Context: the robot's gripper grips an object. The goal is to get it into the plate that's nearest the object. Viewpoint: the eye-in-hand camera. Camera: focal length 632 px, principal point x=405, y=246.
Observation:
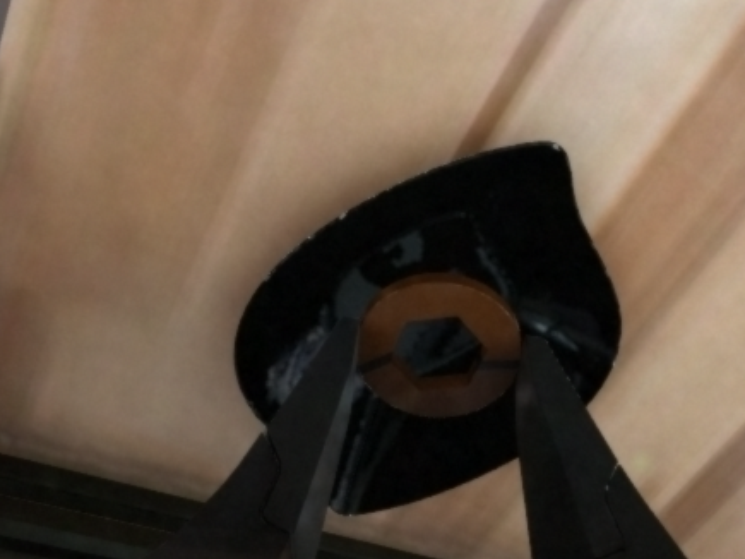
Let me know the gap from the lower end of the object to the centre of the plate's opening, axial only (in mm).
3.4 mm
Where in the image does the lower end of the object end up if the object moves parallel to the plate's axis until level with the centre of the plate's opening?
x=435, y=333
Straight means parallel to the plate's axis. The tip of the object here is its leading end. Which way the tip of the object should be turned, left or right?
It should be turned to the left.
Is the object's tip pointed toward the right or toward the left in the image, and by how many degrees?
Toward the right, 9°
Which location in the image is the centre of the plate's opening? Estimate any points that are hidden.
x=433, y=356
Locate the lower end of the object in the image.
x=437, y=342
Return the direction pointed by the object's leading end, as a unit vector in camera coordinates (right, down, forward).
[0.05, -0.47, 0.88]
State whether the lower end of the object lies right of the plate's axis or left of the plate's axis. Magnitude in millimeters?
right, 1.8 mm
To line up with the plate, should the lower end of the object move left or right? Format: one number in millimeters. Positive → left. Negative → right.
1.8
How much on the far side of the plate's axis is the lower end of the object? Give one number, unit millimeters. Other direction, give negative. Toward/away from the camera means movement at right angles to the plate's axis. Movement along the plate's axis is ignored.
-6.6
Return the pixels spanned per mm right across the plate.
4.2
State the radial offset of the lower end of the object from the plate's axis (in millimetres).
6.9 mm
